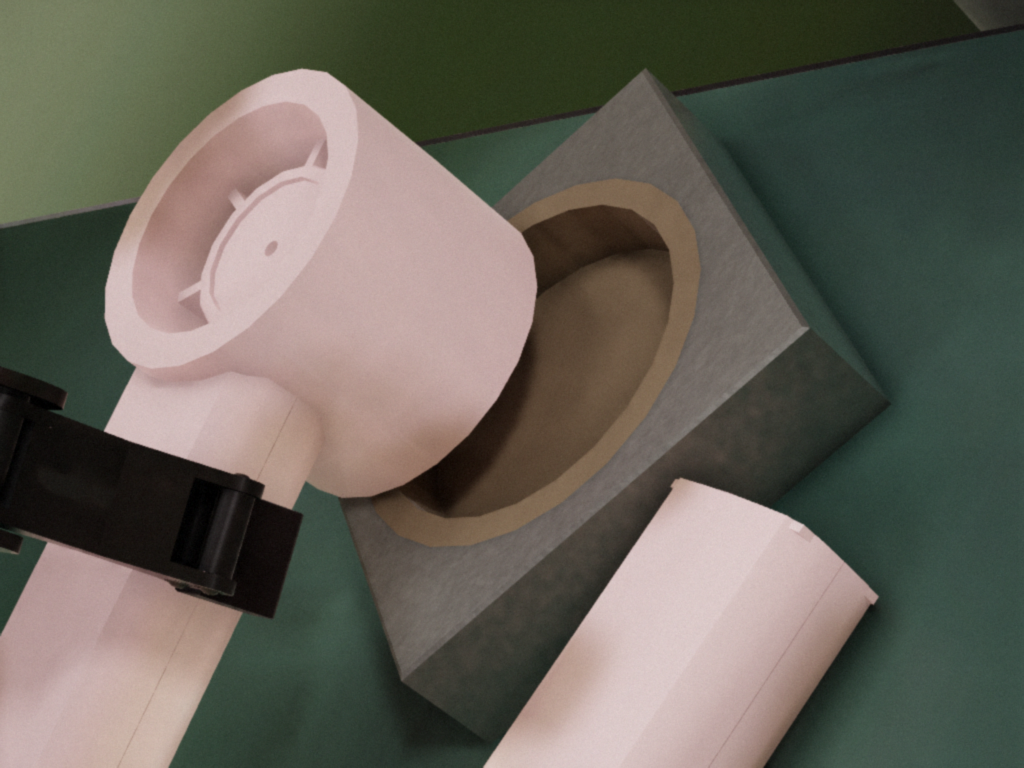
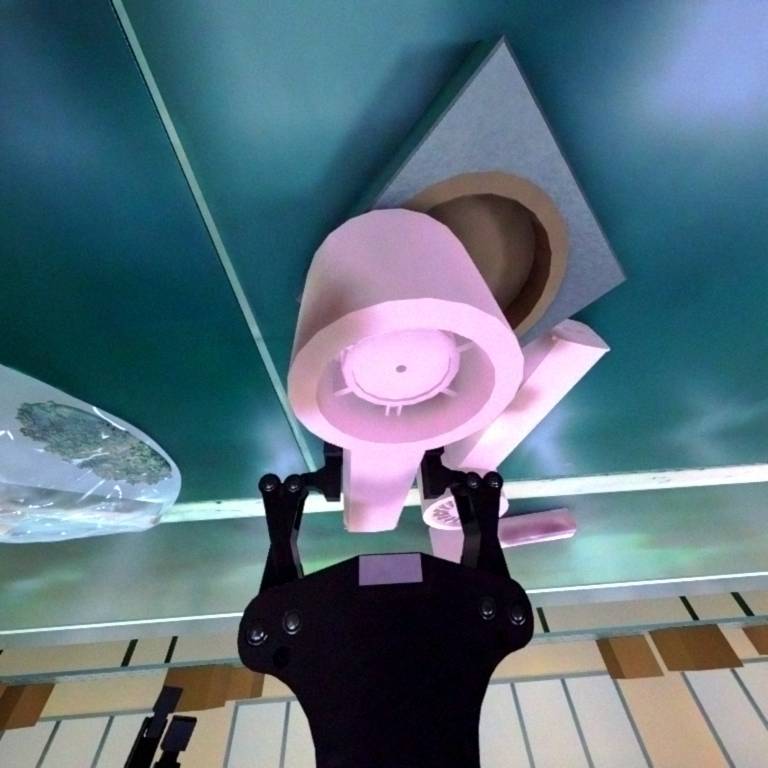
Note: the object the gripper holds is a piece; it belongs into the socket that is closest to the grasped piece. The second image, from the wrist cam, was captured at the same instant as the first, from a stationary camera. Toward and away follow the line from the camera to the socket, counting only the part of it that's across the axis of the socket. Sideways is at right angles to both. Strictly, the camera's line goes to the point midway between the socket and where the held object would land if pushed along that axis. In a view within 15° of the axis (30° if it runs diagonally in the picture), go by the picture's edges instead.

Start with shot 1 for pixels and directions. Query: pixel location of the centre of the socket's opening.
(525, 358)

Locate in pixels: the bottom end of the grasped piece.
(410, 353)

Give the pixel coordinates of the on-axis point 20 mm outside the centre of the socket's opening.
(452, 296)

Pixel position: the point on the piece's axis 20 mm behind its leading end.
(336, 297)

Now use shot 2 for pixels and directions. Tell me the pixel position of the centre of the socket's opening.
(461, 291)

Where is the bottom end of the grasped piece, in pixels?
(389, 297)

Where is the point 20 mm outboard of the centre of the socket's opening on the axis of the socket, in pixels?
(475, 321)

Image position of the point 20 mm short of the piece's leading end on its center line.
(395, 331)

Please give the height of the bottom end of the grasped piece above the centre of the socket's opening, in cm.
0.34 cm

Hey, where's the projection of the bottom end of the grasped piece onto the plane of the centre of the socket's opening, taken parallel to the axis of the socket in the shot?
(389, 292)

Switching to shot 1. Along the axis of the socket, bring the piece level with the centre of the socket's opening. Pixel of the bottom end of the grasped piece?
(422, 363)

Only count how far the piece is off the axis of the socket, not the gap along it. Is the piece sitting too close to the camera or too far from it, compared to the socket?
Too far

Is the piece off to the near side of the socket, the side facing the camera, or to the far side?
far

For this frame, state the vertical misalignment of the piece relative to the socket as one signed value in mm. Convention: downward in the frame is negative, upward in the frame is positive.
-12.5 mm

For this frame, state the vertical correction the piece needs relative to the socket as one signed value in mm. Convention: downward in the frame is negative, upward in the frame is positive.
+12.5 mm

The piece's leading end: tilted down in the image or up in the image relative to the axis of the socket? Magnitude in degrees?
up, 2 degrees

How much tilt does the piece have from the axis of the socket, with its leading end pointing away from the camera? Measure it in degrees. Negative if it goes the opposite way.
2

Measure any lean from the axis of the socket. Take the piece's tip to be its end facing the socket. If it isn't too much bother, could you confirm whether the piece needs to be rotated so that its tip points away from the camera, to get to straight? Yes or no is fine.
No
